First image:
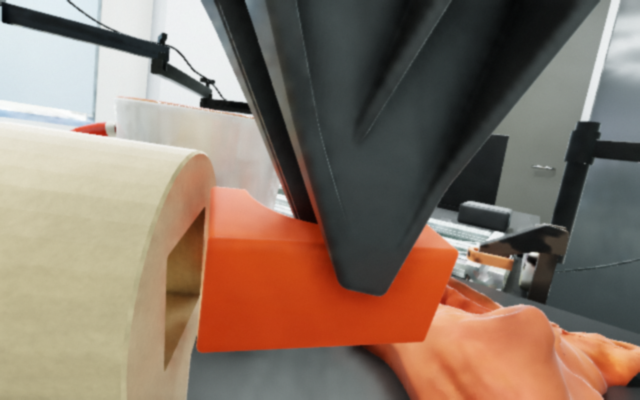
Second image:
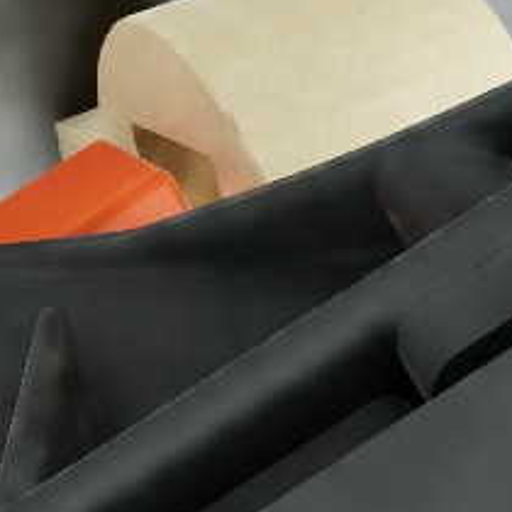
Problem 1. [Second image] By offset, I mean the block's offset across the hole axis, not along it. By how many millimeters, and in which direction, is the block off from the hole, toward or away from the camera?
8.9 mm toward the camera

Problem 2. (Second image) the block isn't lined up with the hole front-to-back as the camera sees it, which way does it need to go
back, away from the camera

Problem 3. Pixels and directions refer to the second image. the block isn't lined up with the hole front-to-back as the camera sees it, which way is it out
forward, toward the camera

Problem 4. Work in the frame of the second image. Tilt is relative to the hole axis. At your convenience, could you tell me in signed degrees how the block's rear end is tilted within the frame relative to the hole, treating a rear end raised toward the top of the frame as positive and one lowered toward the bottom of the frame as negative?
-11°

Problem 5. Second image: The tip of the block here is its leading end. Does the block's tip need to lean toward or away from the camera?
It needs to lean away from the camera.

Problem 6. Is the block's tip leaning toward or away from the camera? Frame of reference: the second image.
It's leaning toward the camera.

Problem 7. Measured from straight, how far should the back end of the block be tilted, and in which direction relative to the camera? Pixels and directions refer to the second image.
6°, toward the camera
